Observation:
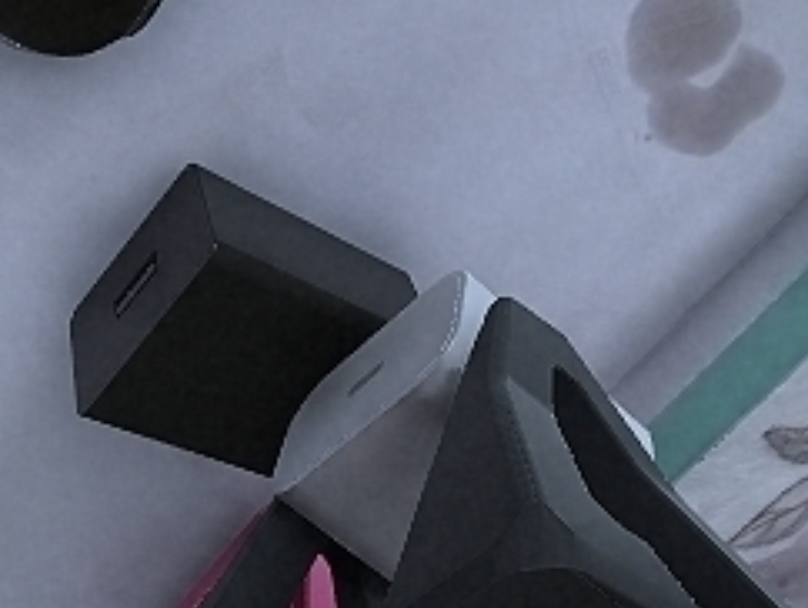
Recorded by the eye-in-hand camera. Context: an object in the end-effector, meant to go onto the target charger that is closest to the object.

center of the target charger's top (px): x=272, y=387
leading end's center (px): x=471, y=404
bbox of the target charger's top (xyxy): [77, 249, 446, 498]
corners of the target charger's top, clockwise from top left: x=216, y=249, x=446, y=360, x=317, y=498, x=77, y=418
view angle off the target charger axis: 44°
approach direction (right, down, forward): [-0.33, -0.57, 0.75]
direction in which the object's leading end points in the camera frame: [0.07, -0.48, 0.87]
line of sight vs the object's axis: 37°
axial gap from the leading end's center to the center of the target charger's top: 17.0 mm
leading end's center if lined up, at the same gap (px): x=292, y=457
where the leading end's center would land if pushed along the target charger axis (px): x=440, y=340

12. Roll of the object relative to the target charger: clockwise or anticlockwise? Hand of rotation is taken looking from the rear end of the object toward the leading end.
clockwise

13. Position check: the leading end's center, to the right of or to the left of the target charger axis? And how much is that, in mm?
30.9 mm right

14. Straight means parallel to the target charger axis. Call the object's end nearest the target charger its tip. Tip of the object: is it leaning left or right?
Right.

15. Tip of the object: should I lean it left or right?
Left.

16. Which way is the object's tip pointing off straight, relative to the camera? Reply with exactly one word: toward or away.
away

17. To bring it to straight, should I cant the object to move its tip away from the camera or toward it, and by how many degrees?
Tip toward the camera, 14°
